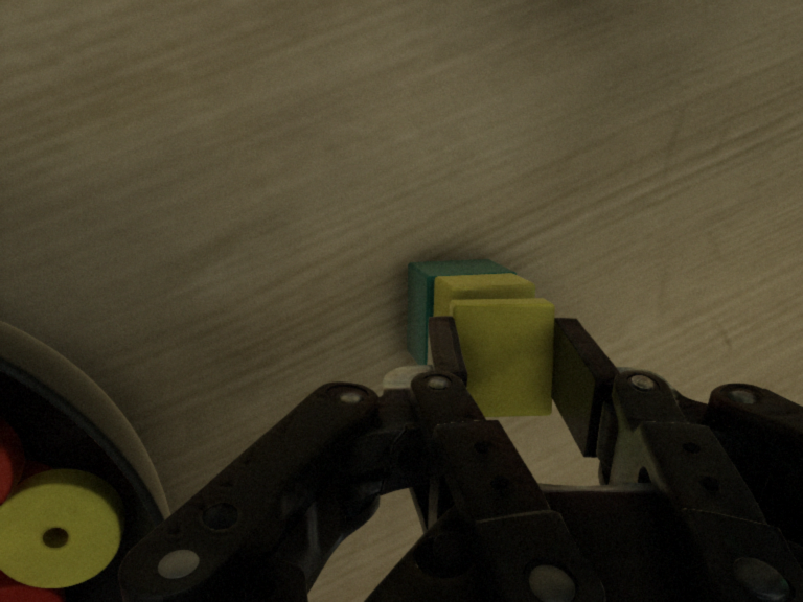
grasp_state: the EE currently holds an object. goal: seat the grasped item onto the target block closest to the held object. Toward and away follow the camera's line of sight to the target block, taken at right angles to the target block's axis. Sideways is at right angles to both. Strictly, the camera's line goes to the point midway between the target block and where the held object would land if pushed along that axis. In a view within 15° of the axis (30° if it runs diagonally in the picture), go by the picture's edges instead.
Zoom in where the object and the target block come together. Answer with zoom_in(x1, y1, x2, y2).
zoom_in(400, 230, 610, 440)
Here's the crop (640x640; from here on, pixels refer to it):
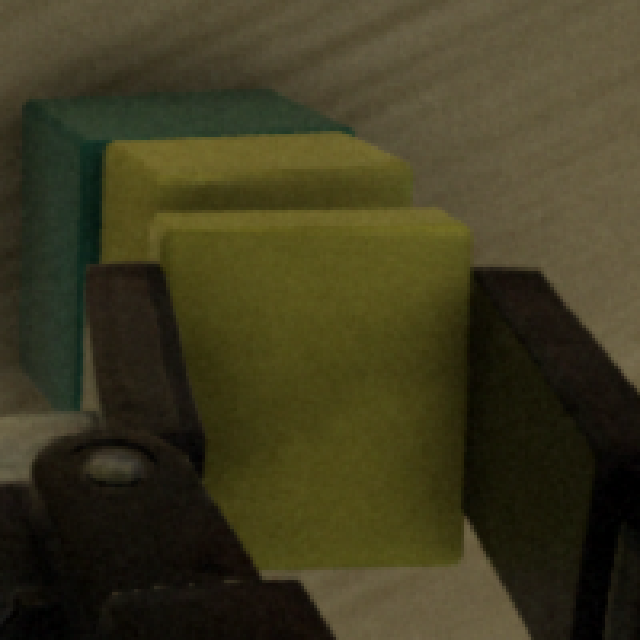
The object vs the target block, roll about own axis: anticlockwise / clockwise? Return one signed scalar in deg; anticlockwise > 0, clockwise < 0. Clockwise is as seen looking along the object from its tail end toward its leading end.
+0.8
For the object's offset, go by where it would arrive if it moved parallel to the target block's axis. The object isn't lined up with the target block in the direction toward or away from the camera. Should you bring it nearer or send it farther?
Farther
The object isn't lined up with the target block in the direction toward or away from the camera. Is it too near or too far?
Too near
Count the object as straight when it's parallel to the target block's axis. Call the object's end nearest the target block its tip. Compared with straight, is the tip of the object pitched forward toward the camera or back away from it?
The tip is pitched back away from the camera.
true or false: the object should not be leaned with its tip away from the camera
true
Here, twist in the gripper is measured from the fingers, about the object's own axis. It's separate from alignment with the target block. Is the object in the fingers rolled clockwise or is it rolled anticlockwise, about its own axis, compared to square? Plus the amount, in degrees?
1.2° anticlockwise
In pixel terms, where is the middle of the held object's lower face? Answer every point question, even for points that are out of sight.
(293, 373)
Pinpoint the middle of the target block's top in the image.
(280, 325)
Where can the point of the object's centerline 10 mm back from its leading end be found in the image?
(314, 400)
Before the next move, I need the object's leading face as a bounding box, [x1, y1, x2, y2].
[148, 205, 442, 536]
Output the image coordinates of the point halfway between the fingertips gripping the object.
(301, 359)
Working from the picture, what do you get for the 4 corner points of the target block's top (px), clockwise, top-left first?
(155, 176), (419, 163), (396, 462), (142, 486)
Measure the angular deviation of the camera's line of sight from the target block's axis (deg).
30.2
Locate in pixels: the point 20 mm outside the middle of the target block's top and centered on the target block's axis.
(369, 394)
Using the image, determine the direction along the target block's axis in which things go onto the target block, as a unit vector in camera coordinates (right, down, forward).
[-0.26, -0.26, 0.93]
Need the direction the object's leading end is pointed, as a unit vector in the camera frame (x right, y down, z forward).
[-0.03, -0.16, 0.99]
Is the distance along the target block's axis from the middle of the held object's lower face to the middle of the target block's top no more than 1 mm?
no
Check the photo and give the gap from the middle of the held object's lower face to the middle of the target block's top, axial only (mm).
9.0
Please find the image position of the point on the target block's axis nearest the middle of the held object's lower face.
(318, 354)
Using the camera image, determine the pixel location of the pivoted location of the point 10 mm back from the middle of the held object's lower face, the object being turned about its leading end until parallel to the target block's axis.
(338, 410)
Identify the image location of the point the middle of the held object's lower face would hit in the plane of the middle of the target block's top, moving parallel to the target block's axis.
(257, 343)
